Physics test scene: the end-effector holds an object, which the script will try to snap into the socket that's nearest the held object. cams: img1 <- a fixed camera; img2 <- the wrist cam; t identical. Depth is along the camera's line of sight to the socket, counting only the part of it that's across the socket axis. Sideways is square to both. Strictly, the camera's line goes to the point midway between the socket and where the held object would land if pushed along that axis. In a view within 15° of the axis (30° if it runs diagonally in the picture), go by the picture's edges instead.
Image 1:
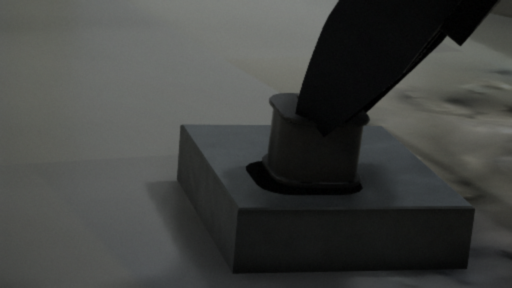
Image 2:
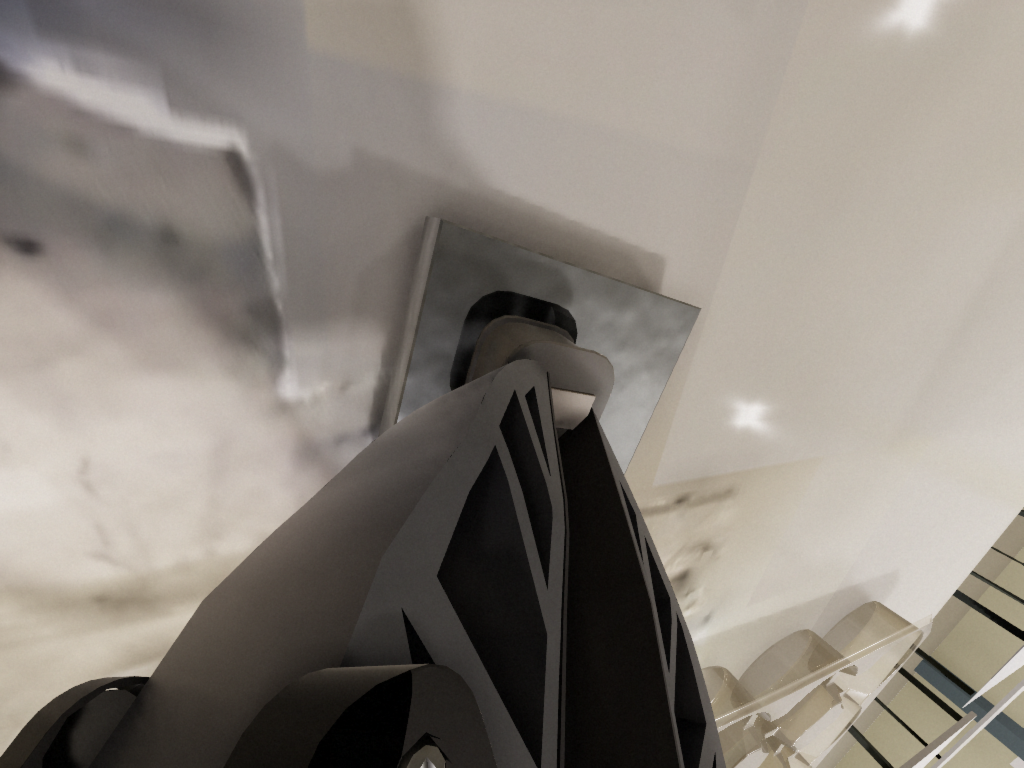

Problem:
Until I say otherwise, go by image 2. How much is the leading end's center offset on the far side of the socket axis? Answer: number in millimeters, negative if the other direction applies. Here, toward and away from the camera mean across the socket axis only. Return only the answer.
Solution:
2.6

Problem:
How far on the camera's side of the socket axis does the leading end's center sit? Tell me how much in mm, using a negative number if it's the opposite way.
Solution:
-2.6

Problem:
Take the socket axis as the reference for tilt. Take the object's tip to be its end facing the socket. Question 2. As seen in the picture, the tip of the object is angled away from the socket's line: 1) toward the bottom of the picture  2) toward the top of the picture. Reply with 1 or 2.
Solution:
2

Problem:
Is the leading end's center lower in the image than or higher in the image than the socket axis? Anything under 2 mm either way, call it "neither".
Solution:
neither

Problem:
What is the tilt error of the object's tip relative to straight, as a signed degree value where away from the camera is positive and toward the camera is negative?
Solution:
+2°

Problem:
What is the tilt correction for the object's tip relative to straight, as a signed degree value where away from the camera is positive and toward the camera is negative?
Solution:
-2°

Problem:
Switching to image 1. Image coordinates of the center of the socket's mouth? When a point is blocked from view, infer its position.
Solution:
(303, 177)

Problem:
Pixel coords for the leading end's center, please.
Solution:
(310, 171)

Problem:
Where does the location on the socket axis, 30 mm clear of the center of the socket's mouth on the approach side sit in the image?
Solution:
(312, 78)

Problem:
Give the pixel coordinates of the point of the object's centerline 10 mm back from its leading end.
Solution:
(314, 139)

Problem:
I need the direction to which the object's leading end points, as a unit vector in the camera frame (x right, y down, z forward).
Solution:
[-0.11, 0.94, 0.32]

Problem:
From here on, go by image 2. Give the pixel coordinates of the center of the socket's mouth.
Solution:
(516, 358)

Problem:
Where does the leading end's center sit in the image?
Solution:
(520, 370)

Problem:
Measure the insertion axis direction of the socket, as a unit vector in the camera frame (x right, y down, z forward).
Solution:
[-0.36, -0.40, 0.84]

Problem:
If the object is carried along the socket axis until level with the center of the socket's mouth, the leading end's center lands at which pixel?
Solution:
(518, 368)

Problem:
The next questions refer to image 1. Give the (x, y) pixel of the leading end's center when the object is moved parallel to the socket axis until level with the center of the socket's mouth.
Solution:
(310, 175)
